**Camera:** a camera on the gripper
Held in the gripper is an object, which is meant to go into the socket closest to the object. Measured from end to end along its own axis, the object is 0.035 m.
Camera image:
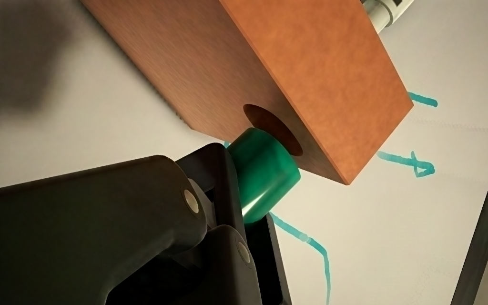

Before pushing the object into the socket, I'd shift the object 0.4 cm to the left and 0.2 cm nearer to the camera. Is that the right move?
Not yet. Tilt the object's rear end 4° to the right, pivoting on its leading end. Then make that move, and slide it straight in.
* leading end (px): (274, 153)
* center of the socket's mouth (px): (272, 130)
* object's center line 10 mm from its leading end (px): (247, 179)
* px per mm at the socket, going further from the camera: 1.2
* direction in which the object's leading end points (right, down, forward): [0.70, -0.66, 0.28]
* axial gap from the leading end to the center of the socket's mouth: 0.4 cm
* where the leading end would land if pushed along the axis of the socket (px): (283, 142)
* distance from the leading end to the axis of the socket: 0.5 cm
